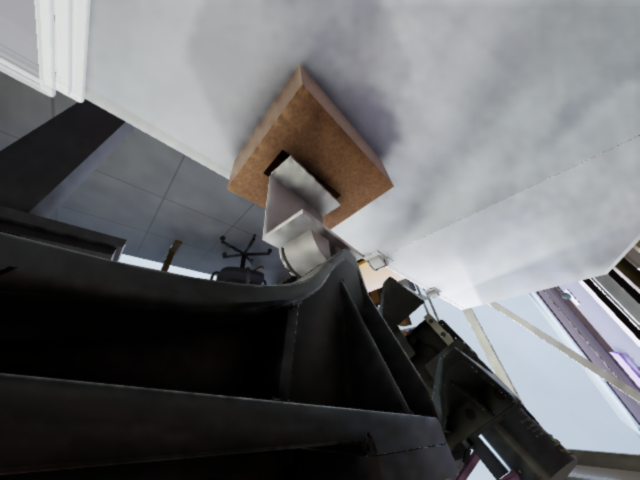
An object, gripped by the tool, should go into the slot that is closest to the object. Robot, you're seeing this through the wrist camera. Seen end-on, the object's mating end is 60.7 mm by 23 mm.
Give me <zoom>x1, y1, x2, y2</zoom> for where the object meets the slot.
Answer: <zoom>210, 140, 410, 340</zoom>
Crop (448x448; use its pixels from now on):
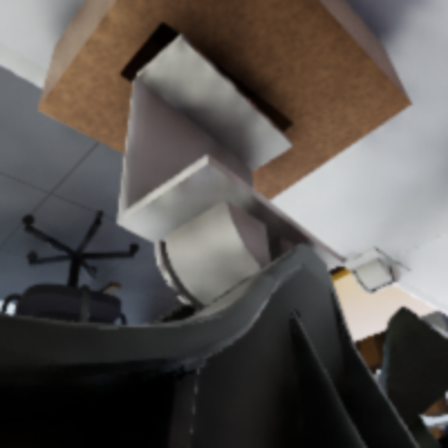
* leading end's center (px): (220, 111)
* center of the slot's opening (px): (213, 100)
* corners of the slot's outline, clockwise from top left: (162, 20), (294, 123), (250, 158), (118, 74)
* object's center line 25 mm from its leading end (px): (224, 161)
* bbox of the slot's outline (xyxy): [118, 20, 294, 158]
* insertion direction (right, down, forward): [-0.10, -0.81, 0.58]
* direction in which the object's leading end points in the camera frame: [-0.09, -0.80, 0.59]
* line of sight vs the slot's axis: 39 degrees
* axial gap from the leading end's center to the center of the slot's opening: 4 mm
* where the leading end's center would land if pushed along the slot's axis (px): (219, 105)
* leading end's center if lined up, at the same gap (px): (214, 107)
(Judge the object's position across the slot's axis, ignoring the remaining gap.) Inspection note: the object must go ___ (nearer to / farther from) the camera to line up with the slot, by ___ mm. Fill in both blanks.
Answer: Nearer to, 2 mm
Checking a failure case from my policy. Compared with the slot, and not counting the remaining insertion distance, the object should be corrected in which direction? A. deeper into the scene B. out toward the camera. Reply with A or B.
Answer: B
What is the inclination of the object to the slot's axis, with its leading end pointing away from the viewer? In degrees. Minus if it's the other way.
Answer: 1
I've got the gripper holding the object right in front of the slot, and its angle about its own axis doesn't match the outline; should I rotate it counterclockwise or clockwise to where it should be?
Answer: Rotate it 6° counterclockwise.
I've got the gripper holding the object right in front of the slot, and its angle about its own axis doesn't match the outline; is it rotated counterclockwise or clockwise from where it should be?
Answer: It's rotated 6° clockwise from where it should be.
